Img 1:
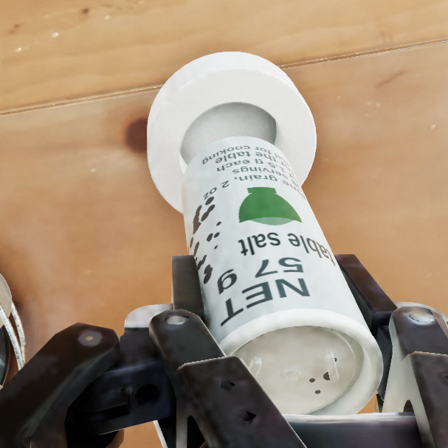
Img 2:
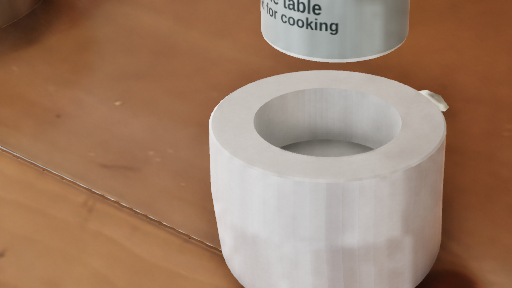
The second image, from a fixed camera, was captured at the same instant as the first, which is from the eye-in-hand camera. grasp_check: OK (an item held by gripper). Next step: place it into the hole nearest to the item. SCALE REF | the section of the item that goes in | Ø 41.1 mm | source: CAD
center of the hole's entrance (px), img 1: [232, 153]
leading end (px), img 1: [236, 187]
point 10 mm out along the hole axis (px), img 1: [235, 164]
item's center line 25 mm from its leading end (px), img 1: [246, 223]
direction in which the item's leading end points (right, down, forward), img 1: [-0.05, -0.60, 0.80]
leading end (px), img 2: [334, 32]
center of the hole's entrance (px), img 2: [327, 120]
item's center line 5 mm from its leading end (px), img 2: [335, 16]
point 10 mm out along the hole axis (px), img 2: [327, 89]
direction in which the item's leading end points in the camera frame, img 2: [0.01, 0.88, 0.48]
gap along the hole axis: 0.0283 m
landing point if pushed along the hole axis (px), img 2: [333, 122]
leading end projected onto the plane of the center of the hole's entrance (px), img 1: [227, 154]
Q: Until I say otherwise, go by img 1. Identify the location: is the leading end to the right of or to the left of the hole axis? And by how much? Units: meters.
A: 0.0020 m left
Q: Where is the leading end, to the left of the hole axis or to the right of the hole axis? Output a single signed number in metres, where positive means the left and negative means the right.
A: 0.0020
